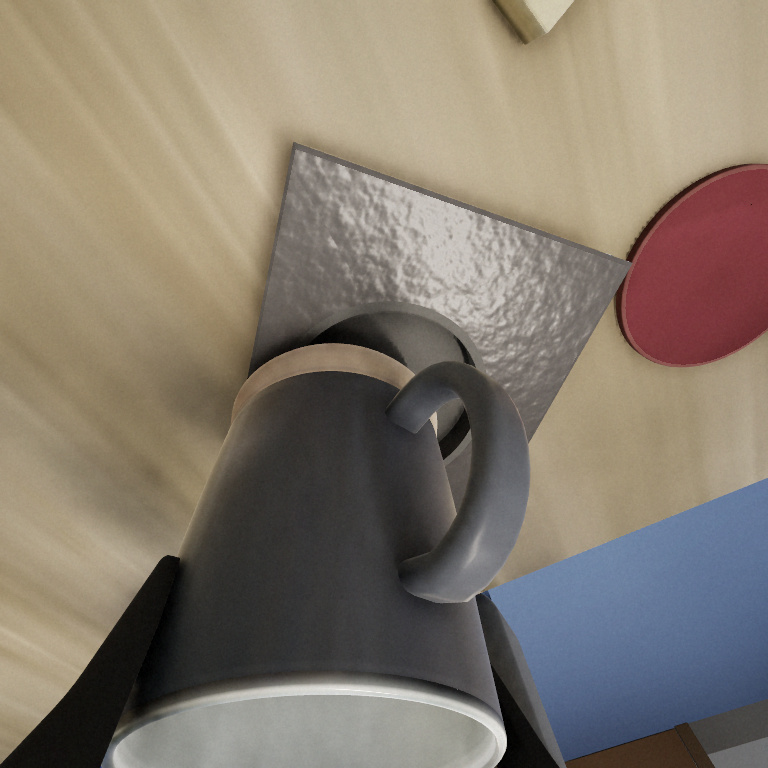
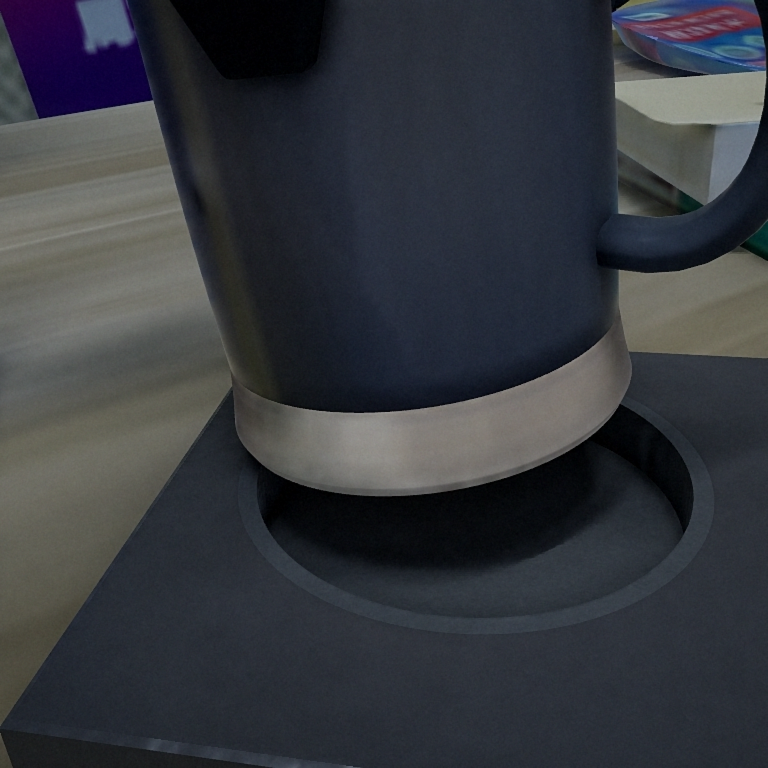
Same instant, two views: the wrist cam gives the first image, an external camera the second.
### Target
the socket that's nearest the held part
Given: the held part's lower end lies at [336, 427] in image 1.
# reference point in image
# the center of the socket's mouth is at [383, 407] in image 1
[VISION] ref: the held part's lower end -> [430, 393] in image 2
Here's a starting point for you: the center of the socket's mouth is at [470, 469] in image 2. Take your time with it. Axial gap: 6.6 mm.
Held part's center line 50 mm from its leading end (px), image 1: [328, 535]
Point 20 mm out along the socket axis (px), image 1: [388, 434]
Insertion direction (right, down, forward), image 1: [-0.10, -0.48, 0.87]
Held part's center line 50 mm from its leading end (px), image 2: [391, 161]
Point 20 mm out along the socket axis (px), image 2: [470, 381]
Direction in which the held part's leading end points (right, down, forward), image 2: [0.17, 0.88, 0.44]
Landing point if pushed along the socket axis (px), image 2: [431, 419]
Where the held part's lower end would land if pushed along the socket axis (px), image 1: [336, 418]
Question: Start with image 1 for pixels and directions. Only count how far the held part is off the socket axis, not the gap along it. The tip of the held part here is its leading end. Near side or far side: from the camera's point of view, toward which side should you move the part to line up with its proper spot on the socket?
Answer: Near side
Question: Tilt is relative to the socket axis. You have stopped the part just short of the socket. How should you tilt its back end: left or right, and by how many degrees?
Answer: Right, 3.8°
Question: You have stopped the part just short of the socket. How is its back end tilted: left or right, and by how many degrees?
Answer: Left, 3.8°
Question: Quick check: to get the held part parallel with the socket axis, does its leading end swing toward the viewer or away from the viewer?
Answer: Away
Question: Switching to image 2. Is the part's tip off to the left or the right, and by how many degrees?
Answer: The right, 7.5°
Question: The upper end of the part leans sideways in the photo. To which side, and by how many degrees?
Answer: Left, 7.5°
